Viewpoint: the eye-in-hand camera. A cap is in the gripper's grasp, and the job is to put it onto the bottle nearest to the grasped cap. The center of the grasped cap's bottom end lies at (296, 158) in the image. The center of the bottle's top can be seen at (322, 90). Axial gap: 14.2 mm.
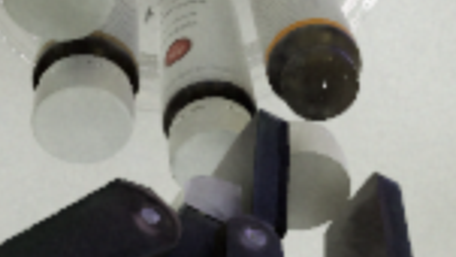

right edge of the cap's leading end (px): (339, 145)

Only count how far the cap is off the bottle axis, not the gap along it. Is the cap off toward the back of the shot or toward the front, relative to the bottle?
Toward the back
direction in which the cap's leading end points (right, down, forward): [-0.19, -0.50, 0.85]
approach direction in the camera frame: [-0.22, -0.56, 0.80]

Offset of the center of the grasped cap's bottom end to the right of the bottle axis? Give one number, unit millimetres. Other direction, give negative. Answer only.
-10

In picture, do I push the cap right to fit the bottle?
Yes
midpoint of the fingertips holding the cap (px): (305, 174)
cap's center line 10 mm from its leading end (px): (301, 183)
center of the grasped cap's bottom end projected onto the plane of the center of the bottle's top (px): (287, 122)
